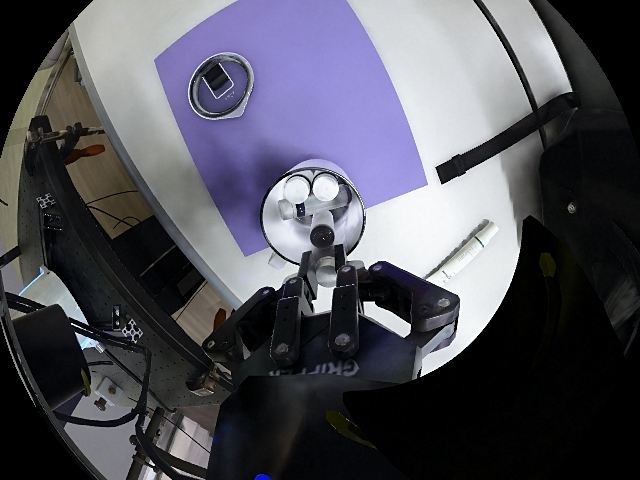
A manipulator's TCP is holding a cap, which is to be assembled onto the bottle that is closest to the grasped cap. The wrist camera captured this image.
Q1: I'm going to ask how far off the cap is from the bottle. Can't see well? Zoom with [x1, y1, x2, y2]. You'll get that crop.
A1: [300, 220, 400, 320]
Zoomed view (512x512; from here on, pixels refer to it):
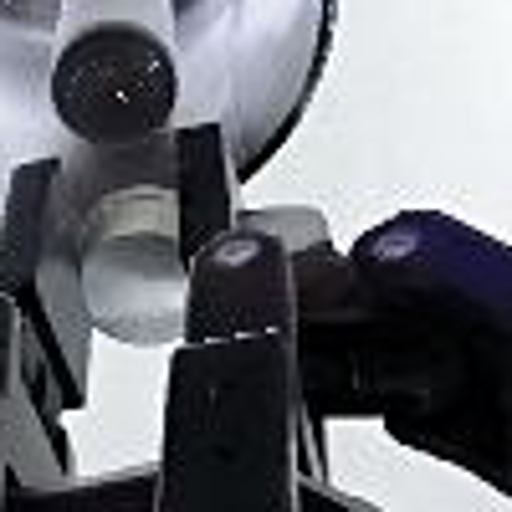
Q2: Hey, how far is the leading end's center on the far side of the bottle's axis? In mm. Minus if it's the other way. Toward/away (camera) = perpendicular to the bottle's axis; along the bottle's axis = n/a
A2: 10
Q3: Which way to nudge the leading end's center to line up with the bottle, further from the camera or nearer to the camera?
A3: nearer
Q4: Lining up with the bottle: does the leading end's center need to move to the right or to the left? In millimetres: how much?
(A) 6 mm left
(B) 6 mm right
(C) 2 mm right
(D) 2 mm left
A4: A
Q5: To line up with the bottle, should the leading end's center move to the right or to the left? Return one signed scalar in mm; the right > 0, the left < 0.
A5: -6
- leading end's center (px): (145, 244)
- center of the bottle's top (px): (113, 109)
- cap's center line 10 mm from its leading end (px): (145, 279)
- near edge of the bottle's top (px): (113, 67)
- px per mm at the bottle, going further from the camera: 5.1
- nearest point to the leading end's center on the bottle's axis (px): (110, 187)
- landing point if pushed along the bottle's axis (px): (144, 161)
